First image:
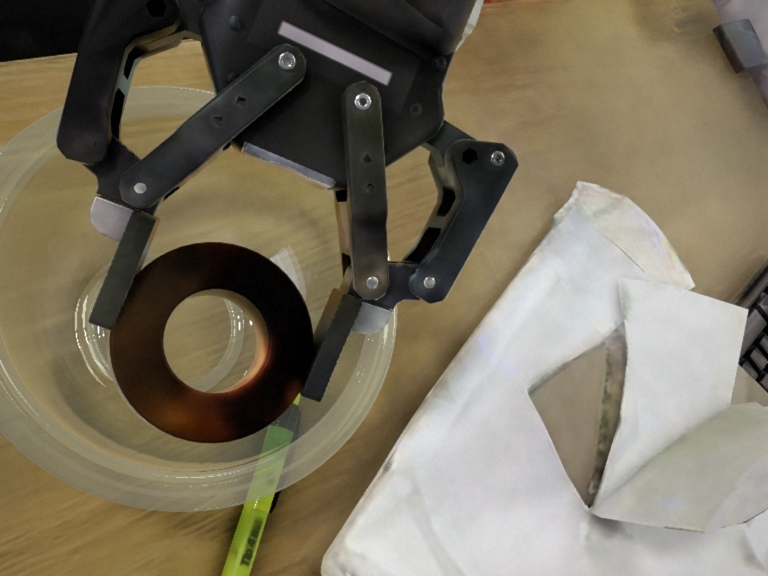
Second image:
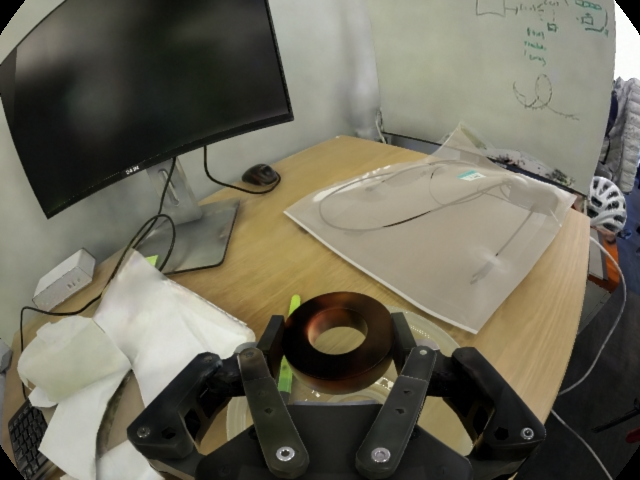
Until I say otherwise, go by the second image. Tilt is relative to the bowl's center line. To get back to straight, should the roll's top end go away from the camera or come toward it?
Toward
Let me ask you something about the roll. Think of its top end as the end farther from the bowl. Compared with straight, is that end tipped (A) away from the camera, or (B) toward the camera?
A
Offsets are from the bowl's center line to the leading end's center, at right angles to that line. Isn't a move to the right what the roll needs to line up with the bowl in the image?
Yes
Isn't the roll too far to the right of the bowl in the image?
No
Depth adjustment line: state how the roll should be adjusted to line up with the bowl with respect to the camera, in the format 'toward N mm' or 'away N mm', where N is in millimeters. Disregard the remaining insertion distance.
toward 34 mm
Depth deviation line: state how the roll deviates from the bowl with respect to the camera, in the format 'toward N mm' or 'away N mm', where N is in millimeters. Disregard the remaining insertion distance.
away 34 mm
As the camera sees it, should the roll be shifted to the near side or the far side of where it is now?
the near side
